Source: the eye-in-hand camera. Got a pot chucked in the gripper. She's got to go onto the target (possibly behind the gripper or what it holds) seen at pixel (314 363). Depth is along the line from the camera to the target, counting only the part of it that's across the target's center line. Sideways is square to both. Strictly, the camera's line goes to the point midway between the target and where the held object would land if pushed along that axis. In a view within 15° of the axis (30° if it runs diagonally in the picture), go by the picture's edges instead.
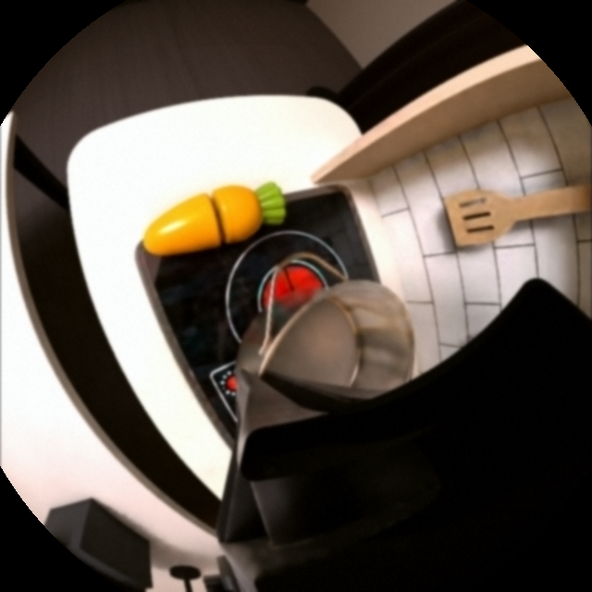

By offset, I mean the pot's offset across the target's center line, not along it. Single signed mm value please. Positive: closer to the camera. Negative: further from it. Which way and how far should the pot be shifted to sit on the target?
-20
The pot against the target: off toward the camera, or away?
toward the camera
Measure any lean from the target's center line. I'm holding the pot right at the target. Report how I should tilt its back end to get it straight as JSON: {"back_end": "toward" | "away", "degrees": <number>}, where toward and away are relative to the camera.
{"back_end": "toward", "degrees": 5}
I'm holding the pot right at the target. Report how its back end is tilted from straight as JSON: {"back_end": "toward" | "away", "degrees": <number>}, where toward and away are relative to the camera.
{"back_end": "away", "degrees": 5}
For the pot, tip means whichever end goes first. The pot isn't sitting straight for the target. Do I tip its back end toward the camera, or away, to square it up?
Toward
